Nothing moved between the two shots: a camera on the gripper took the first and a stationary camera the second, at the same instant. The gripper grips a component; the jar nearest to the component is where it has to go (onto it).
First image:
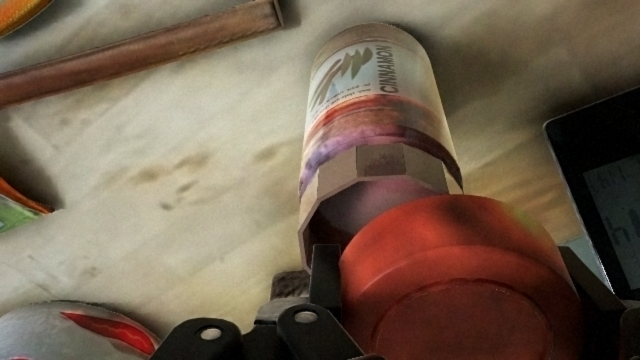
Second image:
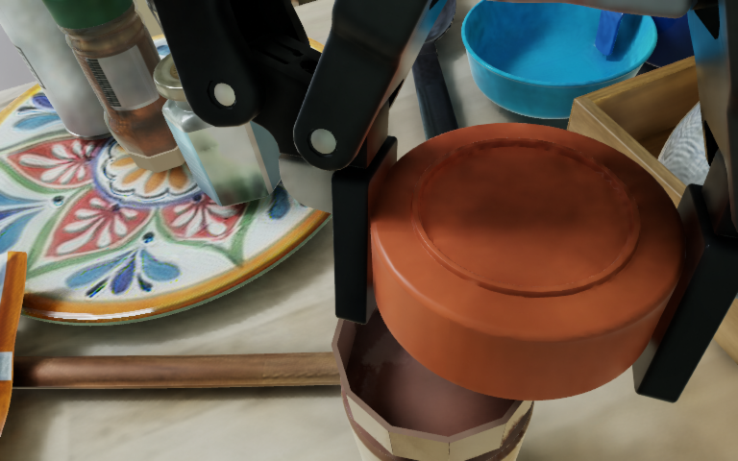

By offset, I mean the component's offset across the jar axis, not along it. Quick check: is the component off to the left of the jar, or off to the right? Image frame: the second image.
It's off to the right.
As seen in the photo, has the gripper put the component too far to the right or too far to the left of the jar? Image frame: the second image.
It has put it too far to the right.
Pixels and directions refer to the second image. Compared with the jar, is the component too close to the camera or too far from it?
Too far
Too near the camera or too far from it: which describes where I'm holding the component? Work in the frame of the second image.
Too far from it.
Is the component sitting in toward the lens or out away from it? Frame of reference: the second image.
out
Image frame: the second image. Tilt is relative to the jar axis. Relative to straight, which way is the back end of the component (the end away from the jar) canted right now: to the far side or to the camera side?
Far side
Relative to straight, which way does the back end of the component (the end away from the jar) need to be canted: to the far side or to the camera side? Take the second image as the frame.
Camera side
